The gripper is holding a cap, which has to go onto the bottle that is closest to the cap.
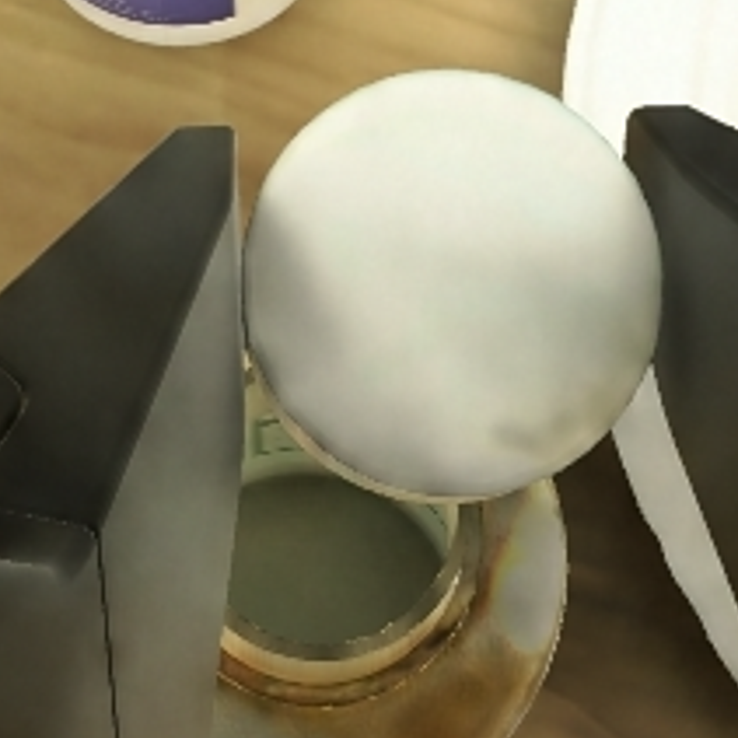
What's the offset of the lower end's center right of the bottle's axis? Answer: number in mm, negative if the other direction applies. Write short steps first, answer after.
Lower end at (438, 293), bottle at (321, 498)
Gap along the axis ≈ 12.0 mm
Pushed straight on, it lands at (424, 340)
Its miss has a component of 106.7 px right
Scale that way ≈ 13.69 px/mm
Offset = 106.7 / 13.69 = 7.8 mm
Answer: 7.8
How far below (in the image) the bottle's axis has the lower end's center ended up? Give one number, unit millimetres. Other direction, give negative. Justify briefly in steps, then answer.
Lower end at (438, 293), bottle at (321, 498)
Gap along the axis ≈ 12.0 mm
Pushed straight on, it lands at (424, 340)
Its miss has a component of 158.0 px up in the image
Scale that way ≈ 13.83 px/mm
Offset = 158.0 / 13.83 = 11.4 mm
Answer: -11.4
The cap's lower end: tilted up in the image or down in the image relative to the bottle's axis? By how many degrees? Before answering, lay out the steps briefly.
Lower end at (438, 293)
10 mm back along its center line: (451, 277)
If it were straight, that would be at (452, 245)
The difference has a component of 30.3 px down in the image
At about 15.45 px/mm, that's 30.3 / 15.45 = 2.0 mm
Its top leans asin(2.0 / 10) = 12° that way, so its lower end points up in the image
Answer: up, 12 degrees
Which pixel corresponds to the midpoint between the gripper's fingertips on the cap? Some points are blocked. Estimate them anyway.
(403, 188)
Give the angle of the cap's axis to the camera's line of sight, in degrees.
7 degrees
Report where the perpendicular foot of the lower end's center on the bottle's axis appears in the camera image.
(325, 464)
